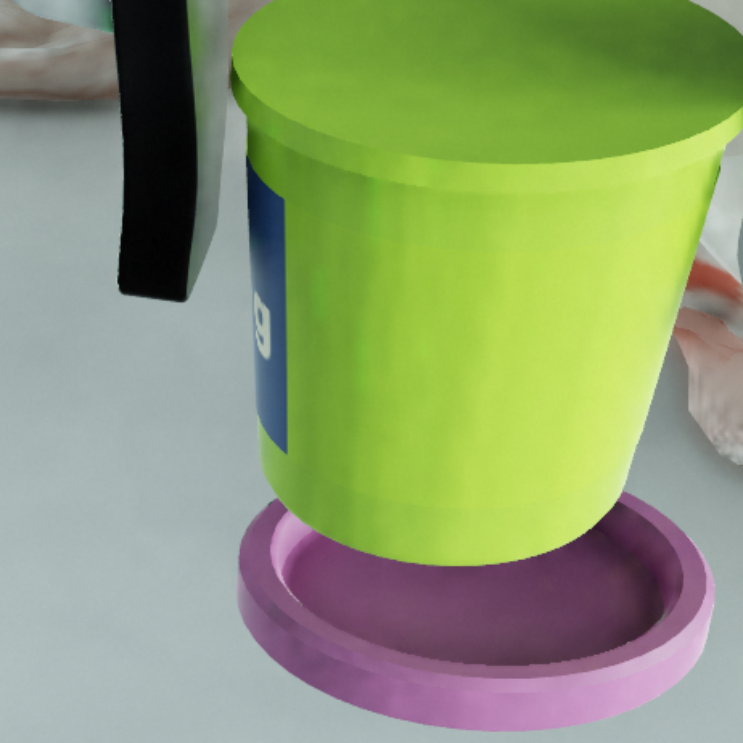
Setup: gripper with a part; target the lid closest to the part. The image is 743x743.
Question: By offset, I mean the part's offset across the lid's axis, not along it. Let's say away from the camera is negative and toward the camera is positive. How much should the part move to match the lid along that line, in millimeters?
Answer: -3.8 mm
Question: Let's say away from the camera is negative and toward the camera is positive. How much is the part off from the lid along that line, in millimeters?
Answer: +3.8 mm
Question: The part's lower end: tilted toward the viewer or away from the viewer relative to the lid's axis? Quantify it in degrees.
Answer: away, 6 degrees
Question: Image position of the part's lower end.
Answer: (439, 465)
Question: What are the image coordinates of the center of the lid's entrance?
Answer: (473, 556)
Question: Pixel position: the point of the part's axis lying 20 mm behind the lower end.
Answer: (452, 300)
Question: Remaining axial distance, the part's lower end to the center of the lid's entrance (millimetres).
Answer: 13.1 mm
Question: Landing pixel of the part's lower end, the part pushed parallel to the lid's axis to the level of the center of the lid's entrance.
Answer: (431, 571)
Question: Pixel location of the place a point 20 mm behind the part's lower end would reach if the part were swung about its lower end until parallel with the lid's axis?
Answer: (453, 290)
